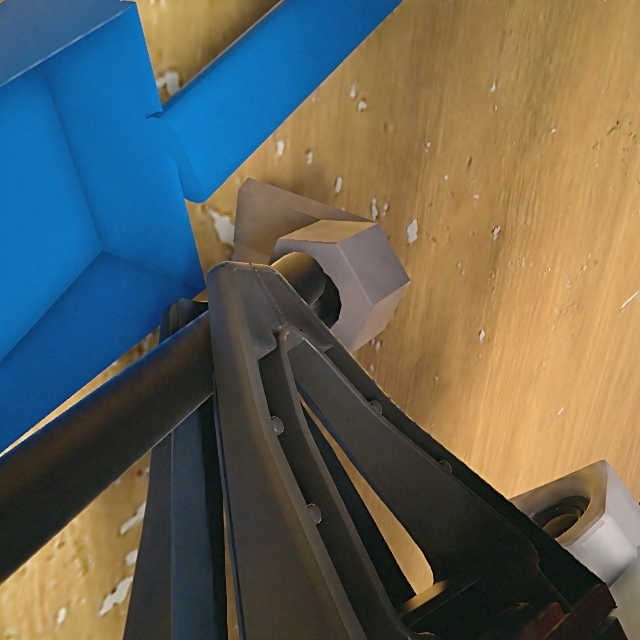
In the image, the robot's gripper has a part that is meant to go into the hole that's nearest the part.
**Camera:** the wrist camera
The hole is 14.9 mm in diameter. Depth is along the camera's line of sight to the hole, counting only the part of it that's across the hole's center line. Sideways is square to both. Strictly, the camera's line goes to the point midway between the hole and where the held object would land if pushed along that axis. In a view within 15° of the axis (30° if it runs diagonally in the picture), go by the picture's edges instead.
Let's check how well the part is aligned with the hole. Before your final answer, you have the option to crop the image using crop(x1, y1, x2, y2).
crop(210, 160, 410, 360)
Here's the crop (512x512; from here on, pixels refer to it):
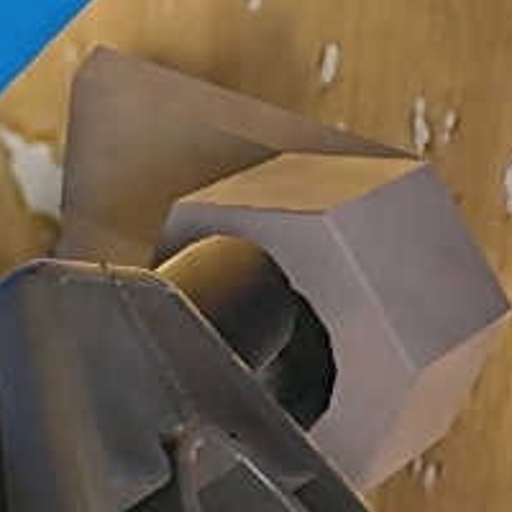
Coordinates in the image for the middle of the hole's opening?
(257, 356)
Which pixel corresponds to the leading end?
(237, 297)
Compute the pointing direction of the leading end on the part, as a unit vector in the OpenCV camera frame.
[0.38, -0.37, 0.85]
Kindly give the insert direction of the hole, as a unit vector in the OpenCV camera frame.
[0.52, -0.32, 0.79]
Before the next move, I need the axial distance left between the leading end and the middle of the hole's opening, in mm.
3.3 mm
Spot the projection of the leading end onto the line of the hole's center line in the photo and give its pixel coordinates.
(236, 369)
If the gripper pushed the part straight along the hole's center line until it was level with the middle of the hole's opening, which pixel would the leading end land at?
(259, 285)
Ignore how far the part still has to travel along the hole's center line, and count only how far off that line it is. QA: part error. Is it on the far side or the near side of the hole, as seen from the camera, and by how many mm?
Near side, 3.6 mm
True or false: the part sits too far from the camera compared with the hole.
False
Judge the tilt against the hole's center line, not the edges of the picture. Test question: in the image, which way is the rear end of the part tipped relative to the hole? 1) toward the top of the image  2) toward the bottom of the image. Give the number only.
2
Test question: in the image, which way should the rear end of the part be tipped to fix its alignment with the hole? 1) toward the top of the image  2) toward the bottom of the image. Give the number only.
1
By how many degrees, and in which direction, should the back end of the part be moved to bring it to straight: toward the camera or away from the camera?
6°, away from the camera
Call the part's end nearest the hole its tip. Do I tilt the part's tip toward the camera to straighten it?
Yes.
